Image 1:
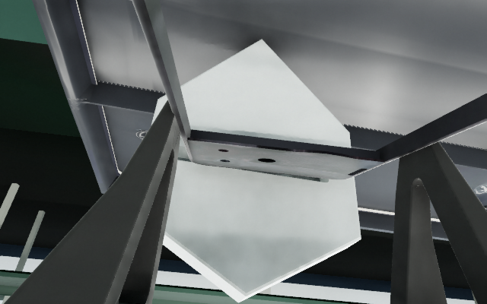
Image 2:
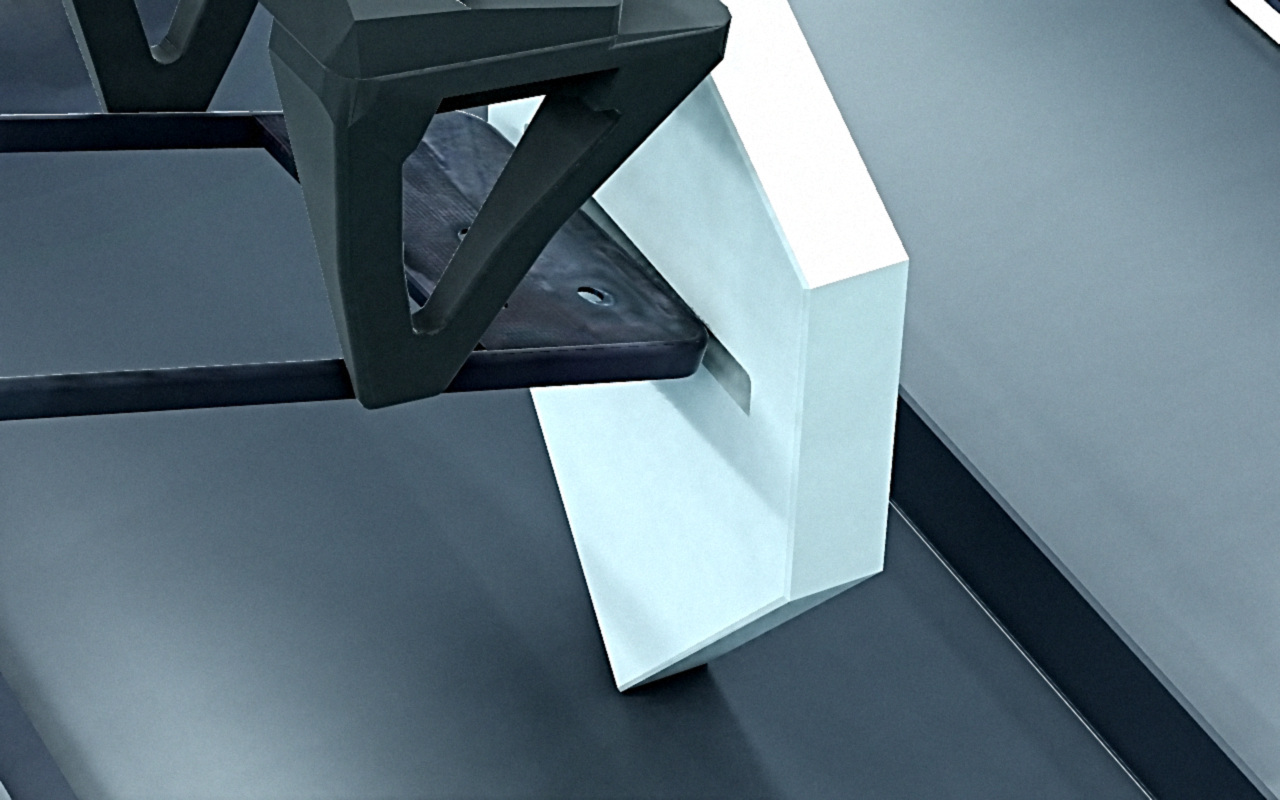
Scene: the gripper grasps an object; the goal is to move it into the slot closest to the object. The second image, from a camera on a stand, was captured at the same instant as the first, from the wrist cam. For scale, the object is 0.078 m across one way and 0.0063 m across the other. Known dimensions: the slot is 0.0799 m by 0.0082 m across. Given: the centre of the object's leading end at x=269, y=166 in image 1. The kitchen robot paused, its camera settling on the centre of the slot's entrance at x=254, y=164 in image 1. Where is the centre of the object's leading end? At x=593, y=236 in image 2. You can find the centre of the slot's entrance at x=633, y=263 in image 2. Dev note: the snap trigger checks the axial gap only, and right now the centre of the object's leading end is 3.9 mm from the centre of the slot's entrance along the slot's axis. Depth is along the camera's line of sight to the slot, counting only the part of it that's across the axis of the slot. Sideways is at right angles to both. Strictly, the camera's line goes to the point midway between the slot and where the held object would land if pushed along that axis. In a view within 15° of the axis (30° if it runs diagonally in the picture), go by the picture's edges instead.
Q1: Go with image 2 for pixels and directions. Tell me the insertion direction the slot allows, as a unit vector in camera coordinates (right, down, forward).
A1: [0.88, -0.27, 0.39]

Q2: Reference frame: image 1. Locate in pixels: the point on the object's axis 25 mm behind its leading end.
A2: x=277, y=156

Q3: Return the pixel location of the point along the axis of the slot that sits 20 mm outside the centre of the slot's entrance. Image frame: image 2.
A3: x=525, y=295

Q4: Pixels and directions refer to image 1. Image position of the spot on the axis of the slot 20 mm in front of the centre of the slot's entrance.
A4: x=263, y=143

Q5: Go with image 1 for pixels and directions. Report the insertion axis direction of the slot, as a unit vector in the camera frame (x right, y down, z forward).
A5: [-0.19, 0.51, 0.84]

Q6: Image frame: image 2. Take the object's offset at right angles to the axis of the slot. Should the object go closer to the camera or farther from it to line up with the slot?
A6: Closer

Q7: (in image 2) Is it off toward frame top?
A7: Yes

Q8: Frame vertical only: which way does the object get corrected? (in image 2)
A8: Toward the bottom

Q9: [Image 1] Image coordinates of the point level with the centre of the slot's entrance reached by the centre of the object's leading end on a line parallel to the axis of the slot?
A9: x=267, y=170

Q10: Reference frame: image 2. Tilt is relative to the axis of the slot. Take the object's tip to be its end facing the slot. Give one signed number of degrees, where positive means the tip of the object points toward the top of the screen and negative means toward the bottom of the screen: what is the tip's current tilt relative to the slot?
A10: -11

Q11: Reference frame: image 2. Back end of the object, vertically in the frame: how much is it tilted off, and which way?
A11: 11°, up

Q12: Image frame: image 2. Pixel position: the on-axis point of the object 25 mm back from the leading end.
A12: x=471, y=240

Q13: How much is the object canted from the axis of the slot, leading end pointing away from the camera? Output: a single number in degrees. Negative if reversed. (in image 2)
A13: 16

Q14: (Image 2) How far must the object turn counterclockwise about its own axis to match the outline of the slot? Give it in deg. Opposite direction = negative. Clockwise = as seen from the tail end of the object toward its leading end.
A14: -1

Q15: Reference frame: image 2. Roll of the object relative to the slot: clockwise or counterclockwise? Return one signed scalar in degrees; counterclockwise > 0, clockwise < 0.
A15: 1

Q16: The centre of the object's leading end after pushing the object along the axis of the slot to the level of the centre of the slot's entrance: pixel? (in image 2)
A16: x=614, y=230
